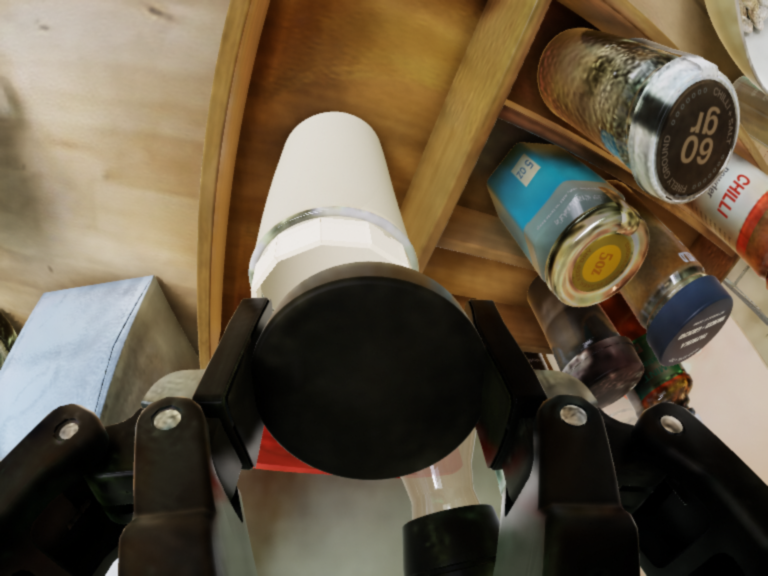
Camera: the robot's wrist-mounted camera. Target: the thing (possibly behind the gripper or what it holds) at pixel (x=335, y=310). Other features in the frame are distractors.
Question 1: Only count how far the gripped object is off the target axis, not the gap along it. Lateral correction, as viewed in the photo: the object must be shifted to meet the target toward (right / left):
Left

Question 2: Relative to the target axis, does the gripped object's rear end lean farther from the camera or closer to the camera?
closer

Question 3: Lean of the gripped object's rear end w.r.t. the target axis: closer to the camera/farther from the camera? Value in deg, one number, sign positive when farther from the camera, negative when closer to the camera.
-25.0

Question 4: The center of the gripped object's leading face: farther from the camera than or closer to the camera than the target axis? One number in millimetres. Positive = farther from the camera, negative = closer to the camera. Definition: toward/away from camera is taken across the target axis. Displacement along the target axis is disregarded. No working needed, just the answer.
+2.3

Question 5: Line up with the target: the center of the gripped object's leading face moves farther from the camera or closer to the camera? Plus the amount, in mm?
closer, 2.3 mm
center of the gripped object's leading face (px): [369, 366]
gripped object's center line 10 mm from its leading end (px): [369, 388]
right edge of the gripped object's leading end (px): [475, 356]
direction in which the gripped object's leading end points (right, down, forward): [-0.05, -0.29, 0.96]
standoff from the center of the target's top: 17.0 mm
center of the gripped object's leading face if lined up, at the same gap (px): [339, 363]
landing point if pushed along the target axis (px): [362, 314]
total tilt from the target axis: 25.3 degrees
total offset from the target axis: 7.1 mm
